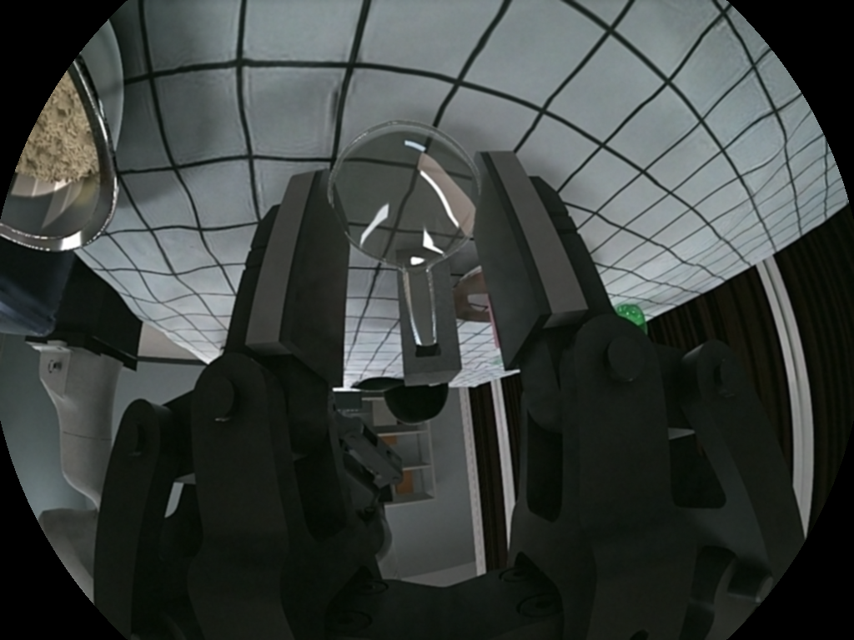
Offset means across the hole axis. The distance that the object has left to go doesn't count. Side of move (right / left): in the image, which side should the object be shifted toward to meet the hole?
Right

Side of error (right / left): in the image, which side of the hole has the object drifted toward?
Left

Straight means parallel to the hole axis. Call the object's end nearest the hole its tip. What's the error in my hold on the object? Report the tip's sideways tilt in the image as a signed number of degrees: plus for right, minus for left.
5°

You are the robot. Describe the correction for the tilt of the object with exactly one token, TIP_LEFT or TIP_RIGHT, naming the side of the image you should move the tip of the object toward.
TIP_LEFT

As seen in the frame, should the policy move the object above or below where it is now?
Below
